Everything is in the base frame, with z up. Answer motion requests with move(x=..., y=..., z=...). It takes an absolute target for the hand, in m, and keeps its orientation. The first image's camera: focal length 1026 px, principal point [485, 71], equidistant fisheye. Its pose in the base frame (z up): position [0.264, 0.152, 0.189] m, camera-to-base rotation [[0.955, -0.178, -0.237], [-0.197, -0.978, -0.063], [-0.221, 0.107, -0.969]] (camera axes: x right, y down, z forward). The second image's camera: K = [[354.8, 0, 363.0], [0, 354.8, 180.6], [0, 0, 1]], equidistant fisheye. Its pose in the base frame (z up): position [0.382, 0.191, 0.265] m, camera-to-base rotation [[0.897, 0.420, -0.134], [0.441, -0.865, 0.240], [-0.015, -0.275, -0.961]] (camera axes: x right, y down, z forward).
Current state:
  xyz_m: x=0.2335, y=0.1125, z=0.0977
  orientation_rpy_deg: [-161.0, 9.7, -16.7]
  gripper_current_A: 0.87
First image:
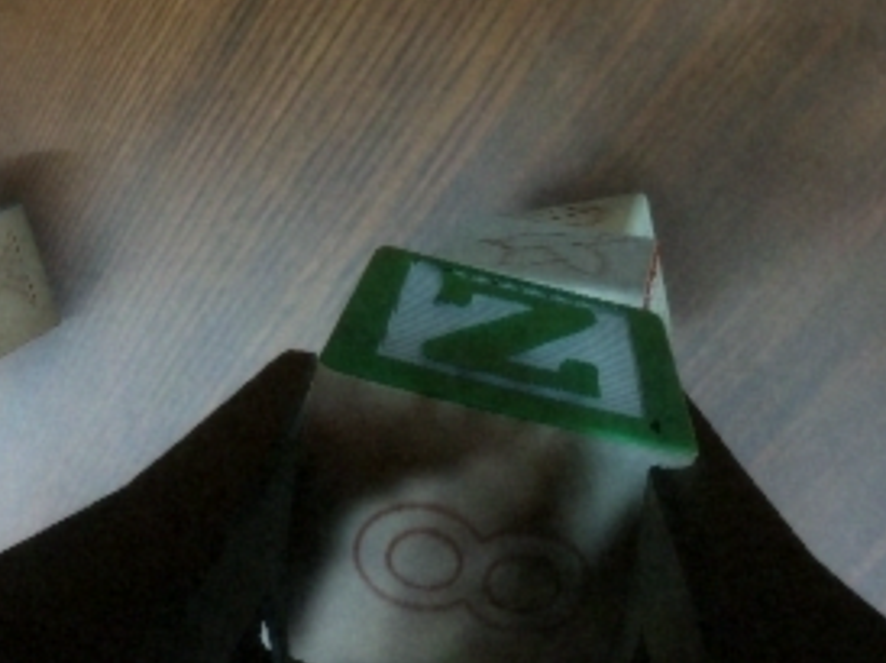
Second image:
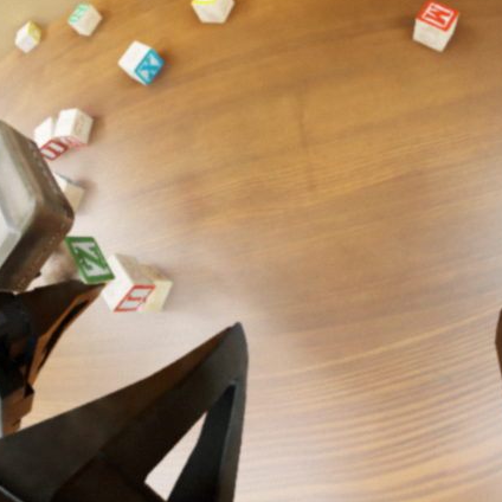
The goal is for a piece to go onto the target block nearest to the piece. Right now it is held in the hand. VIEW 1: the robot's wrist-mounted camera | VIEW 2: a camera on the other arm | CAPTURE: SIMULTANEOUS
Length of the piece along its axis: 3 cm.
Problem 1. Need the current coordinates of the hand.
x=0.2335, y=0.1125, z=0.0977
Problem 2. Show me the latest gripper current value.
0.87 A
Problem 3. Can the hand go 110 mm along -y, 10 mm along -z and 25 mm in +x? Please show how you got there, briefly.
Now at x=0.2335, y=0.1125, z=0.0977
Move by x=0.0250, y=-0.1100, z=-0.0100
x: 0.2335 + 0.0250 = 0.2585
y: 0.1125 - 0.1100 = 0.0025
z: 0.0977 - 0.0100 = 0.0877
Answer: move(x=0.2585, y=0.0025, z=0.0877)
